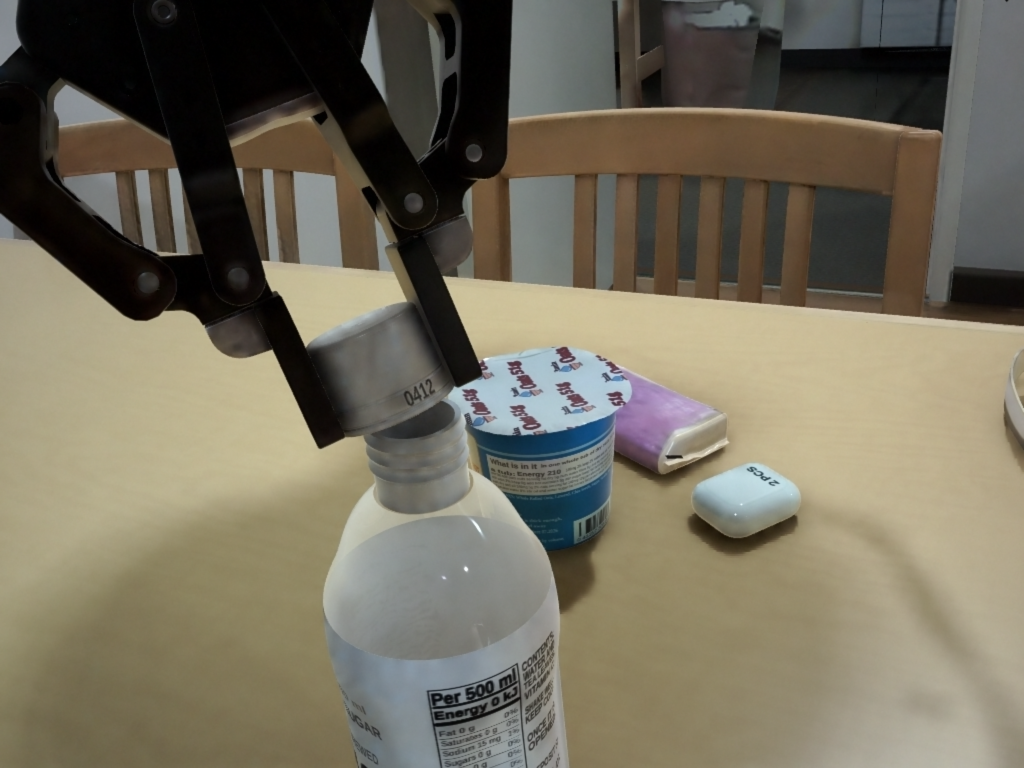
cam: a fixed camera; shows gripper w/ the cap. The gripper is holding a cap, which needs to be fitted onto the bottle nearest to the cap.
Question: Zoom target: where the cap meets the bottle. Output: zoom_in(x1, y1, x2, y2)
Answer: zoom_in(280, 270, 530, 520)
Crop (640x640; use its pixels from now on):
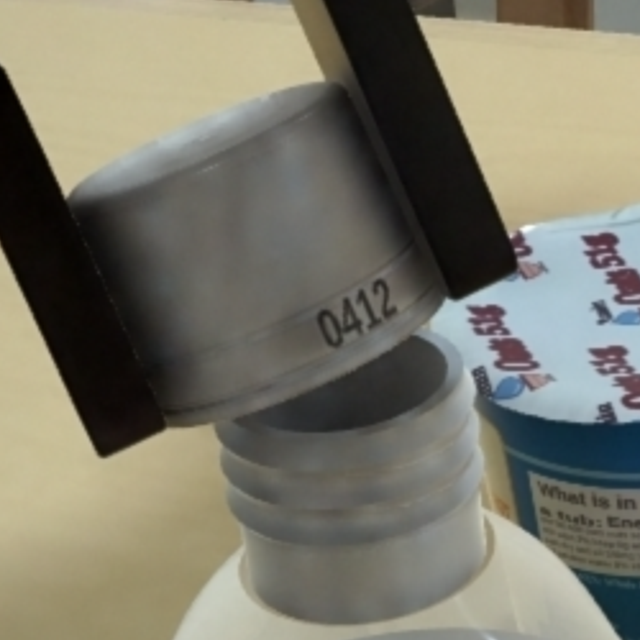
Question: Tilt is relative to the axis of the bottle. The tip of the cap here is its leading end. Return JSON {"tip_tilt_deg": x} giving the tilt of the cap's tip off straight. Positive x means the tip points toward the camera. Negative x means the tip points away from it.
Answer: {"tip_tilt_deg": 13}
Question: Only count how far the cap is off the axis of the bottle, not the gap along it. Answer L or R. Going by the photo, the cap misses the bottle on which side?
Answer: L
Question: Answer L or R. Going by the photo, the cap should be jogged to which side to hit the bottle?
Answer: R
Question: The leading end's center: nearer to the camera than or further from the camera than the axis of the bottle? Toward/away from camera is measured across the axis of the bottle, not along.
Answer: Nearer
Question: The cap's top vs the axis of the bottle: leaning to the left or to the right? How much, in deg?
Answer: Left, 14 degrees
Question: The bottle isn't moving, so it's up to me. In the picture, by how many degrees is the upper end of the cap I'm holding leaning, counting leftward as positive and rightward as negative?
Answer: 14°
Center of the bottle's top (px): (340, 378)
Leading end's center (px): (297, 354)
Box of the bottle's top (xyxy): [217, 320, 463, 441]
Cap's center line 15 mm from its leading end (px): (237, 216)
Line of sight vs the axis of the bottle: 62 degrees
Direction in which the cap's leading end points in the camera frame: [0.36, 0.90, 0.25]
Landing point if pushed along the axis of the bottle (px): (305, 401)
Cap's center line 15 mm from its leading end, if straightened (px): (275, 217)
